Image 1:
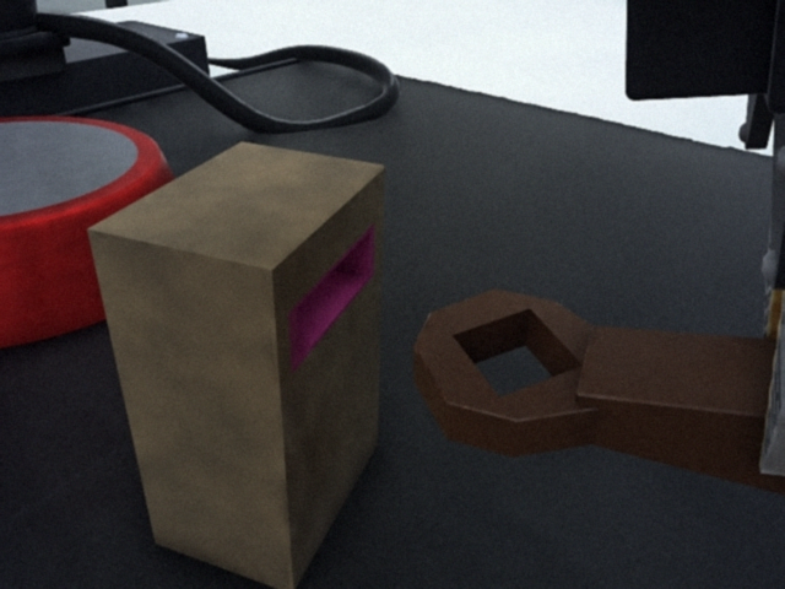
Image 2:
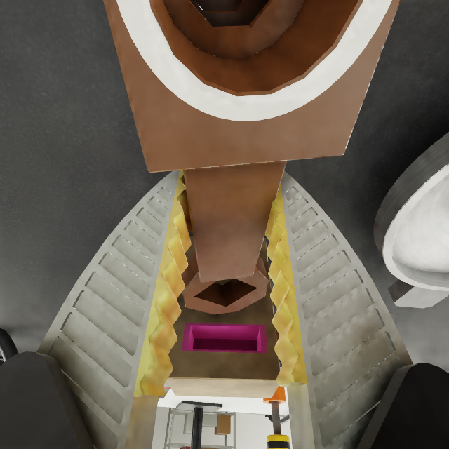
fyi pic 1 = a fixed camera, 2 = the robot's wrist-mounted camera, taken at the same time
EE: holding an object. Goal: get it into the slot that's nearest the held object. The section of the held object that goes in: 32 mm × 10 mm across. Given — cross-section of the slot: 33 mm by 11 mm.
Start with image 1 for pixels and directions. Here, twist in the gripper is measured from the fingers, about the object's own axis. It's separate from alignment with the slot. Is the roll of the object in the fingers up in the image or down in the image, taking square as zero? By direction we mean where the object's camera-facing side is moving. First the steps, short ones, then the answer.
Across its leading end, its midline runs from (410, 371) to (432, 325)
Square in the fingers, that would run from (410, 366) to (432, 329)
So it's rolled about 10° down in the image
Answer: down
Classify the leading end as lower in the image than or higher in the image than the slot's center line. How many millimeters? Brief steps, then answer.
Leading end at (421, 347), slot at (336, 291)
Gap along the axis ≈ 17.8 mm
Pushed straight in, it lands at (337, 327)
Its miss has a component of 34.3 px down in the image
Scale that way ≈ 5.07 px/mm
Offset = 34.3 / 5.07 = 6.8 mm
Answer: lower, 6.8 mm
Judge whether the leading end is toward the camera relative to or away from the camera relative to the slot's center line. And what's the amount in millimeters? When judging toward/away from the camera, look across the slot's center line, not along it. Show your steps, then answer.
Image 1: leading end at (421, 347), slot at (336, 291)
Image 2: leading end at (224, 302), slot at (224, 337)
Let g be the gap along the axis, d the offset away from image 1's camera, and s the offset downward in image 1
s ≈ 6.8 mm
In image 1 it looks 18.3 mm out along the axis: 0.93 g + 0.36 d - 0.01 s = 18.3
In image 2 it looks 0.0 mm across the axis (right is positive): -0.8 d + 0.6 s = 0.0
Solving: g = 17.8 mm, d = 5.1 mm
Answer: away, 5.1 mm
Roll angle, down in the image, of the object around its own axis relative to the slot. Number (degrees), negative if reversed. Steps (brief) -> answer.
Across its leading end, its midline runs from (410, 371) to (432, 325)
Matched to the slot, that would run from (410, 366) to (432, 329)
So it's rolled about 10° down in the image
Answer: 10
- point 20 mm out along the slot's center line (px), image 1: (435, 313)
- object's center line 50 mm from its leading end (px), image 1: (696, 412)
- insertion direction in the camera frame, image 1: [-0.94, -0.21, 0.29]
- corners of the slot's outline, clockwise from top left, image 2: (190, 325), (259, 326), (261, 350), (187, 349)
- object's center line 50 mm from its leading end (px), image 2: (223, 224)
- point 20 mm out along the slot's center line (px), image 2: (224, 319)
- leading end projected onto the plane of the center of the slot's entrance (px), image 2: (224, 319)
